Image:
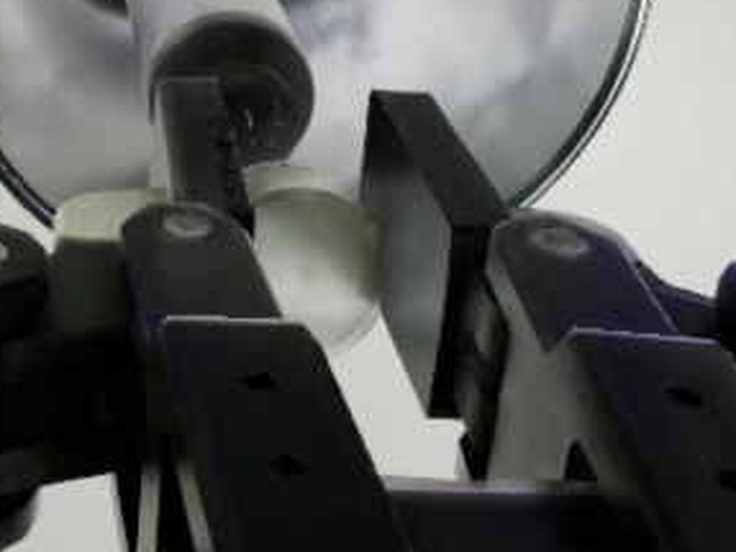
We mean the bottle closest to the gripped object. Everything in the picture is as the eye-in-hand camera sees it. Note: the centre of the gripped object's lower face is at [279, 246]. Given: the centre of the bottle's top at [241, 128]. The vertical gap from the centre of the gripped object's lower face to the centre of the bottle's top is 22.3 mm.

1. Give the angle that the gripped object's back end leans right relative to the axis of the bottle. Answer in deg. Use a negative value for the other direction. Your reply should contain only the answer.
4
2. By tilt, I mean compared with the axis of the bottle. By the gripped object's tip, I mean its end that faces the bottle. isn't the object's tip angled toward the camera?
no
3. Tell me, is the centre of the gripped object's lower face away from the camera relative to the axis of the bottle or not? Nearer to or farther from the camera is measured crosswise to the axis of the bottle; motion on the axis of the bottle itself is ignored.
Yes
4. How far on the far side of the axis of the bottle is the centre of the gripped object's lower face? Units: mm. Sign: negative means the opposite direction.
5.9
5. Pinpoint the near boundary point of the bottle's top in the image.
[224, 77]
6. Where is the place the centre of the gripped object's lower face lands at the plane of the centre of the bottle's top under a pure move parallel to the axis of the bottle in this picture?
[252, 165]
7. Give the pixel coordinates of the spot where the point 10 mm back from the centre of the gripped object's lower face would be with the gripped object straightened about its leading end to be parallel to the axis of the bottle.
[294, 289]
